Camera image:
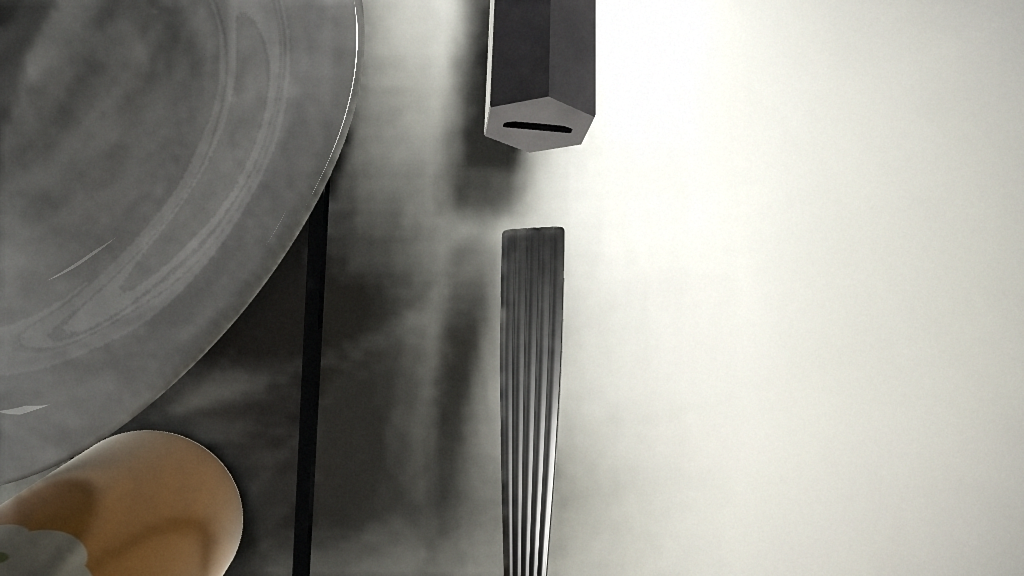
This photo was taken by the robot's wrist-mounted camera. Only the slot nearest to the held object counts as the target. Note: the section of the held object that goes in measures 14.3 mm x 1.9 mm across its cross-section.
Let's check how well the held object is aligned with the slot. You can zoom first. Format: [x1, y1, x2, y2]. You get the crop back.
[320, 0, 770, 450]
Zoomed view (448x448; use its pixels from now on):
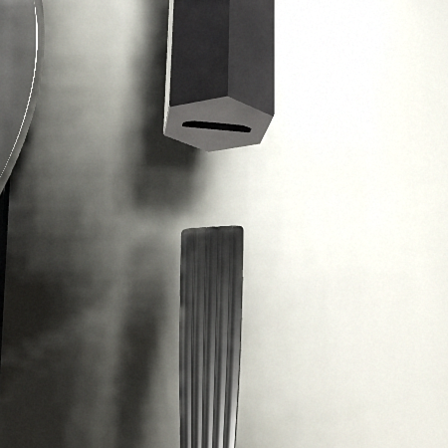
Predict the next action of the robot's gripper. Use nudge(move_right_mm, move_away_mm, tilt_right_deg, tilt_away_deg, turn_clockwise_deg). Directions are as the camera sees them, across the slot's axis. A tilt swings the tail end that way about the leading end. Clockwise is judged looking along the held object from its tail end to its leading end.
nudge(0.6, -6.4, 0, 2, 19)
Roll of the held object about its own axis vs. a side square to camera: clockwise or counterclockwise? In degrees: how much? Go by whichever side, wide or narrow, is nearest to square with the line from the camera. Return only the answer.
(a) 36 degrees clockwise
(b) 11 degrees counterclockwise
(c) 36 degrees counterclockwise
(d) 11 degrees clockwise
b
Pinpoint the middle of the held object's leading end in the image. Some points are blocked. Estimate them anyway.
[212, 226]
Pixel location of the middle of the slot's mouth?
[217, 126]
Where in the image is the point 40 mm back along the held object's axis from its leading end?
[209, 404]
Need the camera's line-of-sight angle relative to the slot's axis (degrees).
62 degrees
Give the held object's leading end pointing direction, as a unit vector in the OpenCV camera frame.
[0.03, -0.95, 0.31]
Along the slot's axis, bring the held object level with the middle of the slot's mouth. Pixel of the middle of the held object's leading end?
[214, 139]
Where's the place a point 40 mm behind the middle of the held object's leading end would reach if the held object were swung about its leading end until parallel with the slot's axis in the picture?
[208, 405]
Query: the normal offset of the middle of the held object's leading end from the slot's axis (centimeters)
0.65 cm
